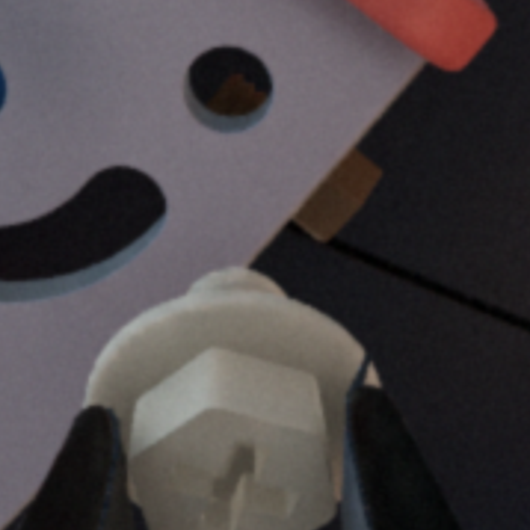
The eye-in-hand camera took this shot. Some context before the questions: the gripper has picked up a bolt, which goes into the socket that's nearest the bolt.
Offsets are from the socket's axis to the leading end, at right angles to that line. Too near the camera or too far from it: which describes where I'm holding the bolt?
Too far from it.
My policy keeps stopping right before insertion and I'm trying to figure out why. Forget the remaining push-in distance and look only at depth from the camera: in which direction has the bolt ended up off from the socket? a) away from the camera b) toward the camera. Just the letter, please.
a
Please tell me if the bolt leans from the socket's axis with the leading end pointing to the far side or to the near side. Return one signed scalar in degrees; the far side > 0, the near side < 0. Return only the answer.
-1
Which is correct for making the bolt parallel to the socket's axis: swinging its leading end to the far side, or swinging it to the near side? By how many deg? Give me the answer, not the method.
Far side, 1°
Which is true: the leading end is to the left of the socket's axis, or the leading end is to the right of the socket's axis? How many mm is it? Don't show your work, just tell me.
Right, 7.1 mm
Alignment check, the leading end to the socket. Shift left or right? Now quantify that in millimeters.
Left, 7.1 mm
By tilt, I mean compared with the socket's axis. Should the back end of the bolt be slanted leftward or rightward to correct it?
It should be slanted leftward.
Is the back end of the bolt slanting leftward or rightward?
It slants rightward.
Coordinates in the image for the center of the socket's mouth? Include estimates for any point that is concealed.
(227, 90)
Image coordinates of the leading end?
(233, 306)
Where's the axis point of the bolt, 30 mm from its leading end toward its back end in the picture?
(230, 444)
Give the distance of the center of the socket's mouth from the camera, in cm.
17.3 cm
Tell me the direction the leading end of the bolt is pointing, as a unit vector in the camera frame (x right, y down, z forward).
[-0.02, -0.25, 0.97]
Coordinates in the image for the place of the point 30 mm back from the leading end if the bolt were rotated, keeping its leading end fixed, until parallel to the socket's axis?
(213, 437)
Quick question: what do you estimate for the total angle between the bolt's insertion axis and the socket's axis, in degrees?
4°
